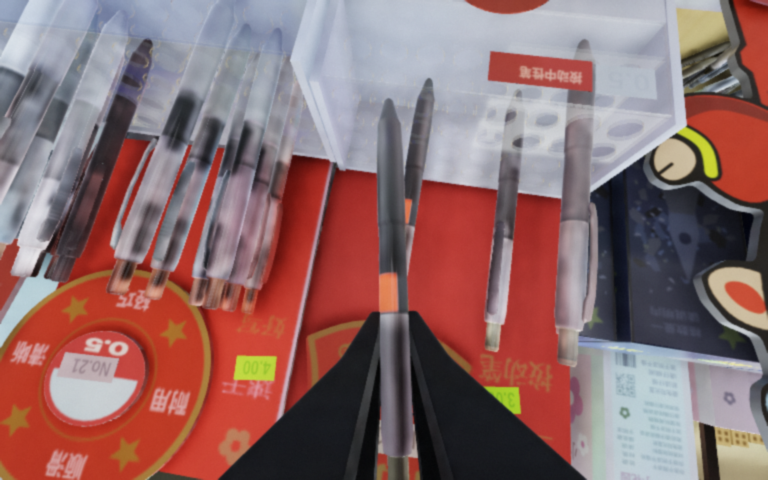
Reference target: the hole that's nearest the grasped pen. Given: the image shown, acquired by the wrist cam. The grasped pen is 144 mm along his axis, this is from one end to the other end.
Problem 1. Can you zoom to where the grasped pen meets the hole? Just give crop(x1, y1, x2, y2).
crop(340, 50, 460, 170)
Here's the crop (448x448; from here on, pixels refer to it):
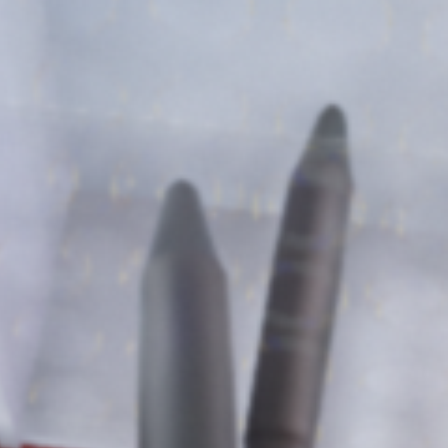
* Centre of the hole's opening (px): [164, 198]
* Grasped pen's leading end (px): [181, 186]
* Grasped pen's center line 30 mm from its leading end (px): [187, 415]
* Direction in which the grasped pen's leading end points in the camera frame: [-0.02, -0.95, 0.31]
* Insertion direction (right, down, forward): [0.16, -0.95, 0.28]
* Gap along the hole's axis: 2 mm
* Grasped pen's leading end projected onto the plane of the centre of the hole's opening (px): [184, 168]

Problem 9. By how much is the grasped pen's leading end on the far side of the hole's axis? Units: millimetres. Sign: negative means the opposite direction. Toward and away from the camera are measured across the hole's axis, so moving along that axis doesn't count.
-6

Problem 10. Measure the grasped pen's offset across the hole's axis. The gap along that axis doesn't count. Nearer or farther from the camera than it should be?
nearer

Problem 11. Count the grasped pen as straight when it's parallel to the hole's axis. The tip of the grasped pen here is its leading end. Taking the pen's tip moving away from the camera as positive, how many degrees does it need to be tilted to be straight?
-3.1°

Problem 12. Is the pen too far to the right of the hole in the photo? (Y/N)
Y

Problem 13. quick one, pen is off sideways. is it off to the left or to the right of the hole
to the right

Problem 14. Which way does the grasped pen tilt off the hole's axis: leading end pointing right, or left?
Left

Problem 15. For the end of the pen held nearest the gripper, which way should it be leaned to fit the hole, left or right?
left
